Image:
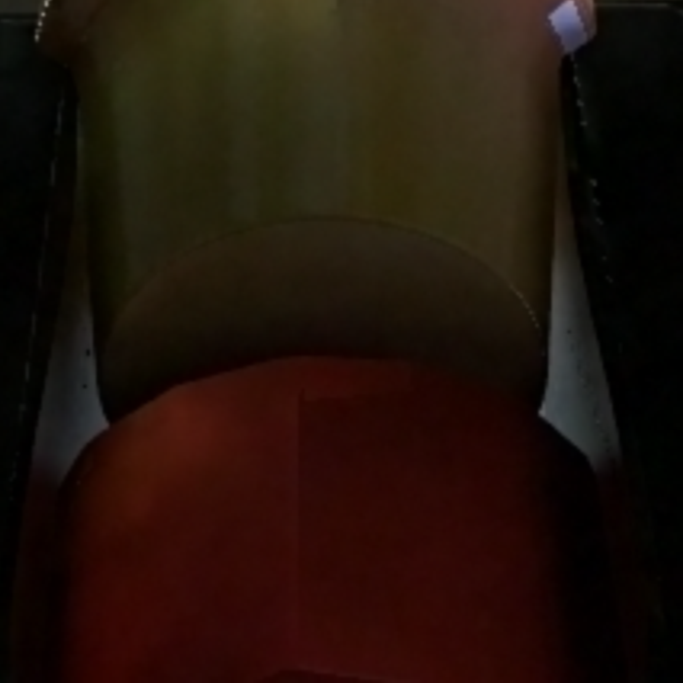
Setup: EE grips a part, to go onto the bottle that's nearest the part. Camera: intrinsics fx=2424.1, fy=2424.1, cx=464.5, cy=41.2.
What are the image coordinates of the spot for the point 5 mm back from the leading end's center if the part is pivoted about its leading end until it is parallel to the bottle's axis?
(331, 655)
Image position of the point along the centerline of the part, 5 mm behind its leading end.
(331, 656)
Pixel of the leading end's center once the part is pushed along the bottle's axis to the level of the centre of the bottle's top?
(329, 507)
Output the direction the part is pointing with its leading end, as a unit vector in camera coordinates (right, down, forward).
[-0.06, -0.62, 0.78]
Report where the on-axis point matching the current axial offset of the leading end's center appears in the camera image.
(324, 431)
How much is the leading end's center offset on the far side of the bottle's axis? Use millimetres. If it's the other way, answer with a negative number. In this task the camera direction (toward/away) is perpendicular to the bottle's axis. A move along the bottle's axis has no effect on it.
7.5
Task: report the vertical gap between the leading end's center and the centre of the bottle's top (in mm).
2.6 mm
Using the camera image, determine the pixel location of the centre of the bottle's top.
(323, 383)
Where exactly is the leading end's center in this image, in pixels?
(329, 556)
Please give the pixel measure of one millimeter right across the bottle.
25.0
